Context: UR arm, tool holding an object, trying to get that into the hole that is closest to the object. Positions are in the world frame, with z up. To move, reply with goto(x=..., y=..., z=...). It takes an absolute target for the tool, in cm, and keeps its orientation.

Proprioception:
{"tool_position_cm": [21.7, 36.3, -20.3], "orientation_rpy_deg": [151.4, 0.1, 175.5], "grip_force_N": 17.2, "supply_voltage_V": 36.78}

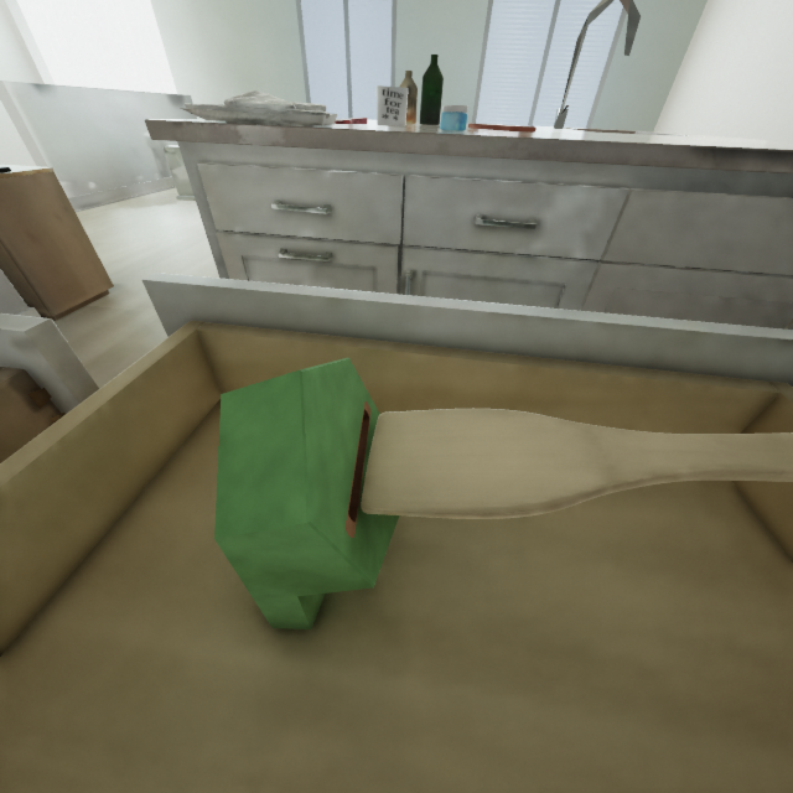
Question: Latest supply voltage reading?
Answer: 36.78 V
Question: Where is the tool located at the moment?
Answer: [21.7, 36.3, -20.3]
